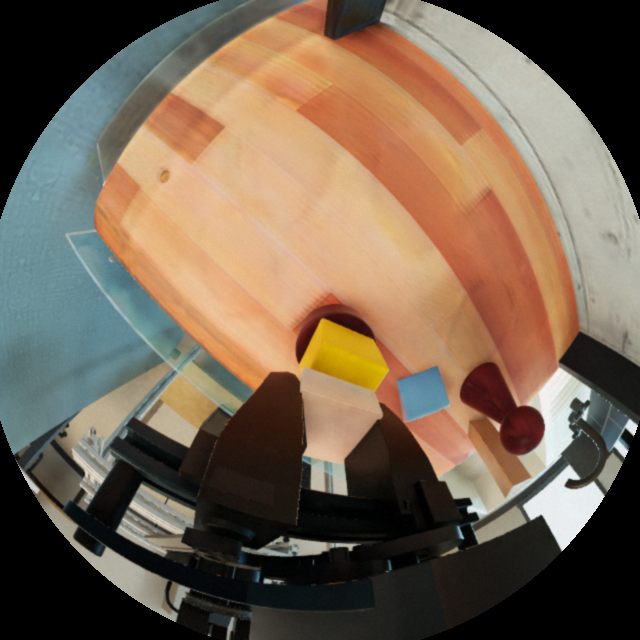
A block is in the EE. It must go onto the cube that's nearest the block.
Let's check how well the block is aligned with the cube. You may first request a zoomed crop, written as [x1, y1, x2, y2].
[220, 270, 430, 480]
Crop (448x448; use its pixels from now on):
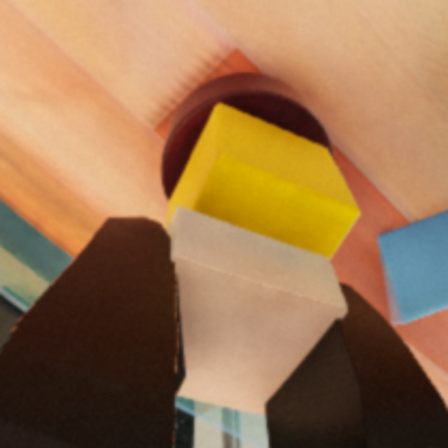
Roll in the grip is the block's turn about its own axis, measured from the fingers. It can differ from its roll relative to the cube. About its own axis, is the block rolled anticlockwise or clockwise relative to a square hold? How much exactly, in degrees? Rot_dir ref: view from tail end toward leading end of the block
anticlockwise, 1 degree
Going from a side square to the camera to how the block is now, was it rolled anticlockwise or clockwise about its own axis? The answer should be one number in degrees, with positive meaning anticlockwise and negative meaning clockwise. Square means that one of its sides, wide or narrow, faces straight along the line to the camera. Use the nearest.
-27
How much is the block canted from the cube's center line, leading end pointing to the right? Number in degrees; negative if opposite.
-1
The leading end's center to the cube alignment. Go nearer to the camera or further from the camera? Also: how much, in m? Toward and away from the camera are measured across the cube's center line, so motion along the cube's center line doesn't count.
nearer, 0.0054 m
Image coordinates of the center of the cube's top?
(258, 248)
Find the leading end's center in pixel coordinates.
(222, 293)
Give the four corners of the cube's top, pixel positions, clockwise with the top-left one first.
(219, 154), (365, 211), (289, 321), (155, 279)
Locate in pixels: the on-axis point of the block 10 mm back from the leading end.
(224, 331)
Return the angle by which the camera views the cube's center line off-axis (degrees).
36 degrees
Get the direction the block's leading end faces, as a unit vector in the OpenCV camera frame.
[-0.02, -0.31, 0.95]
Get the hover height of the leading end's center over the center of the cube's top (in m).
0.0051 m
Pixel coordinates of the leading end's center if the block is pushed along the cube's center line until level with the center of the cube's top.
(221, 275)
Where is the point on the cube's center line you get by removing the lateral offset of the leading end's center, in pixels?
(261, 265)
